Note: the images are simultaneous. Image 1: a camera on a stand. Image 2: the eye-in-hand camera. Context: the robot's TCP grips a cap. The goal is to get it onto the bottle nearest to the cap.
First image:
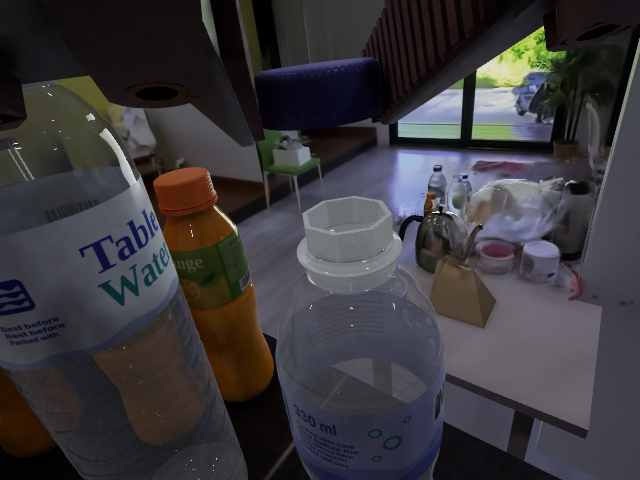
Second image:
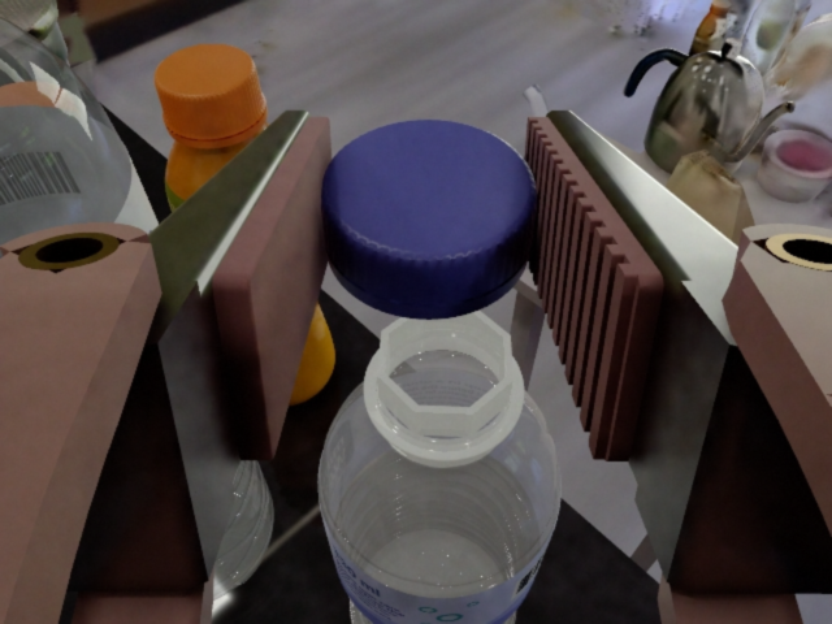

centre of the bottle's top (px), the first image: (345, 213)
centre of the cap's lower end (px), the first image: (320, 116)
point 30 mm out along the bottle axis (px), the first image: (334, 103)
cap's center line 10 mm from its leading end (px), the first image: (315, 73)
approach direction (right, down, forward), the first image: [0.12, 0.87, 0.47]
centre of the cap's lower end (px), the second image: (427, 240)
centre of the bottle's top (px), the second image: (445, 355)
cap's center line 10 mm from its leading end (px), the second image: (428, 190)
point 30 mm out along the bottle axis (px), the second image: (451, 239)
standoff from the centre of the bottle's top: 26.9 mm
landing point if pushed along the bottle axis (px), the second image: (426, 342)
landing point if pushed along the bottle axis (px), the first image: (331, 212)
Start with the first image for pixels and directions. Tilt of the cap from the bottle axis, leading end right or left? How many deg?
0°
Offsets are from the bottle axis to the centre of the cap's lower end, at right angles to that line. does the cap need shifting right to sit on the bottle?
yes
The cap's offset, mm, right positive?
-3.9 mm
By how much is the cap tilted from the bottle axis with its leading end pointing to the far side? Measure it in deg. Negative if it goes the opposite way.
-1
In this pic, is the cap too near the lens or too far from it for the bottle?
Too far
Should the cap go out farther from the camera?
No
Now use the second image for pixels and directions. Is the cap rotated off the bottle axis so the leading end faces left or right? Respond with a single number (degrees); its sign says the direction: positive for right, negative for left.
0
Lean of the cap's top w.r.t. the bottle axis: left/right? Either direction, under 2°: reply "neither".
neither
